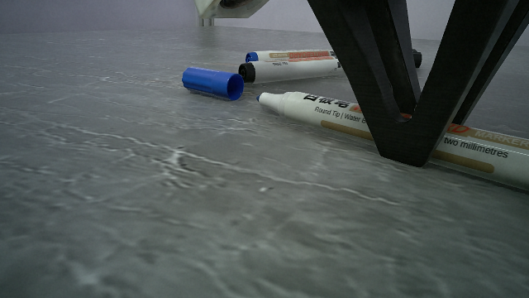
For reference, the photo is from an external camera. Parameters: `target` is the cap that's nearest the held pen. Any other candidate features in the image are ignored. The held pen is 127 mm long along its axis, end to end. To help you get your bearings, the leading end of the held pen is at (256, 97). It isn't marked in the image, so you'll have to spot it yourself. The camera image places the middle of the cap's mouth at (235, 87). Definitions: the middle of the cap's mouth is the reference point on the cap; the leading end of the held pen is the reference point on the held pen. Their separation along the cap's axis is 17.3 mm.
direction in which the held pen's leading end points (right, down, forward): [-0.71, -0.27, 0.65]
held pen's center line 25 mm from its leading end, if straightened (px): (301, 106)
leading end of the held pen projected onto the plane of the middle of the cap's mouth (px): (230, 92)
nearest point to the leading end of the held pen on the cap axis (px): (262, 92)
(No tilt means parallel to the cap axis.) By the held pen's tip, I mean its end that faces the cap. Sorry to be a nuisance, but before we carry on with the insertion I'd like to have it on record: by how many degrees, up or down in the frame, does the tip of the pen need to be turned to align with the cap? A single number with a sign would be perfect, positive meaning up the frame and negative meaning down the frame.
-2°
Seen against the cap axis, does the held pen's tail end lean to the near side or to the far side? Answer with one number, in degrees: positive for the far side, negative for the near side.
-8
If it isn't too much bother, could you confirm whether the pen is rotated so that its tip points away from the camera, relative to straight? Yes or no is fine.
Yes
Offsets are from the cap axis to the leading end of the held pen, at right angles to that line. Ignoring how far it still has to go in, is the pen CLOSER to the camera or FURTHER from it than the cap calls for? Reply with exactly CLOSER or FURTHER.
CLOSER
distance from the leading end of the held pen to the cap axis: 5 mm
